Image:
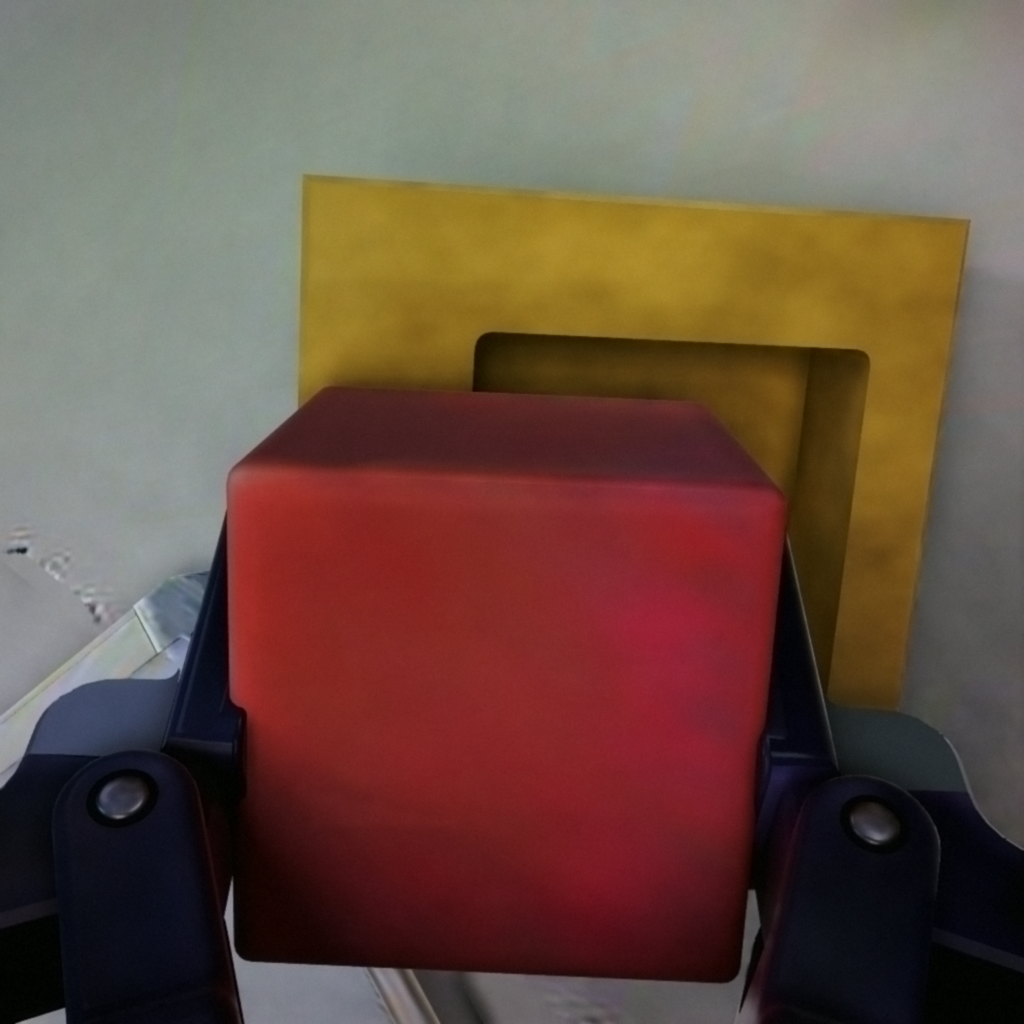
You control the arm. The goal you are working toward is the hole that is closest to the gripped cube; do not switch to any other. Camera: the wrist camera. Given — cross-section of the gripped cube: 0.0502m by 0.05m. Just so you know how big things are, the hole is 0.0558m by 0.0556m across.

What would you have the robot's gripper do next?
Swing the gripped cube's back end 10 degrees right, pivoting on its leading end. Move the gripped cube 23.1 mm right and 2.4 mm up in the image. Then slide it straight in.
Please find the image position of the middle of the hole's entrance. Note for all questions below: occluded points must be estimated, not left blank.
(660, 540)
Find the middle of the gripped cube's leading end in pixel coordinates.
(506, 579)
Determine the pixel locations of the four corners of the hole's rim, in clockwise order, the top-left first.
(475, 331), (872, 350), (823, 723), (454, 726)
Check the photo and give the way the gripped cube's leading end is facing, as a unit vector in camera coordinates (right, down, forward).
[0.01, -0.25, 0.97]
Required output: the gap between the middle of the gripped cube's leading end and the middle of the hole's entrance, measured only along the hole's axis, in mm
7.0 mm
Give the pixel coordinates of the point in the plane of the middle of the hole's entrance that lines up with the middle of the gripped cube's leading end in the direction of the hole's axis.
(498, 564)
